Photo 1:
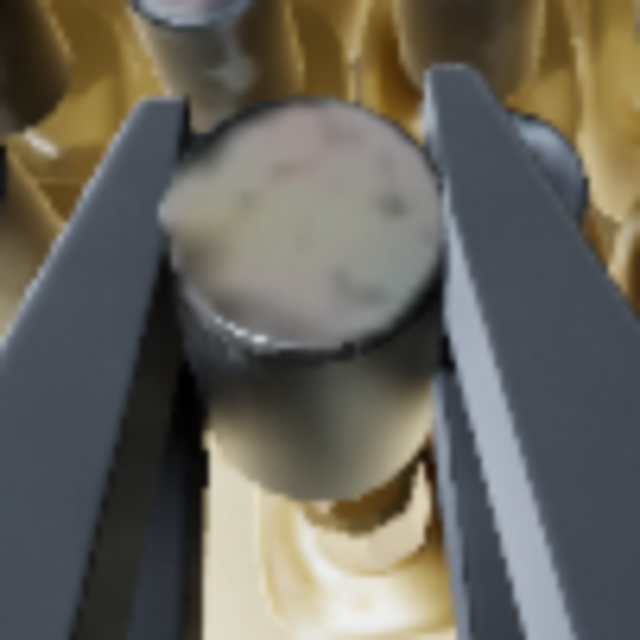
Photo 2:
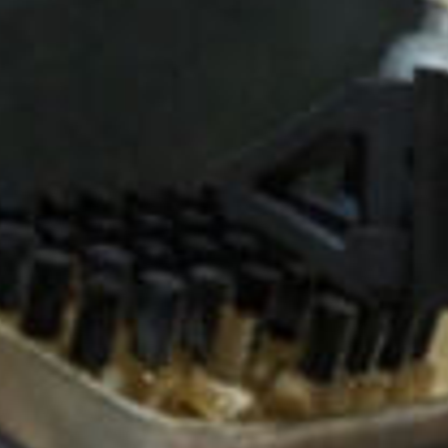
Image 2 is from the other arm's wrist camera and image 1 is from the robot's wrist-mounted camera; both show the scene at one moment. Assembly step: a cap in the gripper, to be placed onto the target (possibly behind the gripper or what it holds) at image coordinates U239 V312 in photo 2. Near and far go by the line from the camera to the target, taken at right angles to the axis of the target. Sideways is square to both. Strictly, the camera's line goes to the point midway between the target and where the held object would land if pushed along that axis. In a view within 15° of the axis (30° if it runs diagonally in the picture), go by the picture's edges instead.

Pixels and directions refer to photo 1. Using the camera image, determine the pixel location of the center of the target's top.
(351,471)
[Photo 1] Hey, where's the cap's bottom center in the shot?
(318,397)
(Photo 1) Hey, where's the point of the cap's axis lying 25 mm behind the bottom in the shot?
(308,253)
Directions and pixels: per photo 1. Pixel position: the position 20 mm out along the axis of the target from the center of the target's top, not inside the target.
(331,425)
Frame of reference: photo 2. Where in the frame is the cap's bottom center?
(258,233)
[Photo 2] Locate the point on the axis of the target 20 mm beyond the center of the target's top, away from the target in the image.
(252,259)
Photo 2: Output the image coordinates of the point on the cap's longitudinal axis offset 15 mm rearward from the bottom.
(266,190)
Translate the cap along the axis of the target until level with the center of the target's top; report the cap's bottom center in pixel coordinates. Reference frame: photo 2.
(239,312)
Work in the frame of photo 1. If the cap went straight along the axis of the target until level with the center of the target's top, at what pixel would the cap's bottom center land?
(351,470)
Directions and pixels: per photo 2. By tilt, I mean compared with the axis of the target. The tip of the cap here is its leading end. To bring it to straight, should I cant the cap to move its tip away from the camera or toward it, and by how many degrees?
Tip away from the camera, 7°
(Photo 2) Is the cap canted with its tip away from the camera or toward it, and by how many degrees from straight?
Tip toward the camera, 7°
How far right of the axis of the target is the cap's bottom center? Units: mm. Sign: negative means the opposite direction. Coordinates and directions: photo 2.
0
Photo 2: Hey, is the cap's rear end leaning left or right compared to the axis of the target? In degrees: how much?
left, 2 degrees
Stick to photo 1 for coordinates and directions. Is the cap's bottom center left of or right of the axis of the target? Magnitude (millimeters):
0 mm
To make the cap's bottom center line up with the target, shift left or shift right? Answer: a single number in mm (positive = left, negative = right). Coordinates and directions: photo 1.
0
